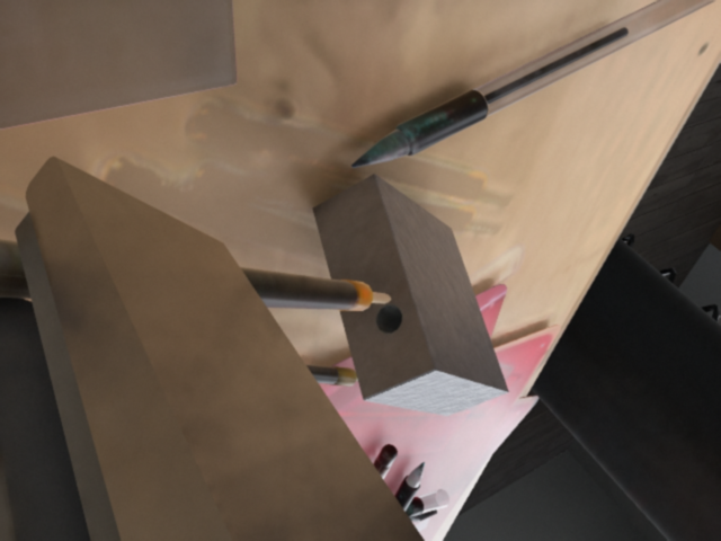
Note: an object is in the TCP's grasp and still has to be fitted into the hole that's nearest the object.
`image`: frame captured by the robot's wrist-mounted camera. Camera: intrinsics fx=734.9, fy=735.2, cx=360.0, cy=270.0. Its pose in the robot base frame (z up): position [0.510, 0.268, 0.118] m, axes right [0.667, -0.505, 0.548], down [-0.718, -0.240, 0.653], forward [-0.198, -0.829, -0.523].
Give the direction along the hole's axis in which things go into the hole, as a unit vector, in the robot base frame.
[0.00, -1.00, 0.00]
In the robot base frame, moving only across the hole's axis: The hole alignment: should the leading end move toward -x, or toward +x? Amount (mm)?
3.6 mm -x
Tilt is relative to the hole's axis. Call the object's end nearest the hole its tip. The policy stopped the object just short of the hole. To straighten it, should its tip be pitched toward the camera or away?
Its tip should be pitched toward the camera.
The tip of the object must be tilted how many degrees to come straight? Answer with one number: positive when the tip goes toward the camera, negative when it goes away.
+15°
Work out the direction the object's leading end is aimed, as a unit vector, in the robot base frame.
[-0.01, -0.96, -0.27]
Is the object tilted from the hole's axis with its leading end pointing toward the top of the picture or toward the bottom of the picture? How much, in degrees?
6° up
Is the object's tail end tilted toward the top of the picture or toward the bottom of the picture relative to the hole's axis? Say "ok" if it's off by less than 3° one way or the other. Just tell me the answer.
Down
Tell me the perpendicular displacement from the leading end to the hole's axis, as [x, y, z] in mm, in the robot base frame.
[-3.6, 0.0, 2.6]
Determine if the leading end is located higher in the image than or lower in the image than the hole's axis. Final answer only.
Higher
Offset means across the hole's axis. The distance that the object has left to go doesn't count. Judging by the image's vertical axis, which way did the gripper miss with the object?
Up
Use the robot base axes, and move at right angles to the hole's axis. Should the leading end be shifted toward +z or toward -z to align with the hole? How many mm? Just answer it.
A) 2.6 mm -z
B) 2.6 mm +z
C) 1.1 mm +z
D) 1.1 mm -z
B
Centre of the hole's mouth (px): (389, 318)
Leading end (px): (389, 298)
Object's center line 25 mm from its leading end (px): (352, 295)
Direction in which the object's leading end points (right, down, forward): [0.33, 0.06, 0.94]
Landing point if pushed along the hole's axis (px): (393, 300)
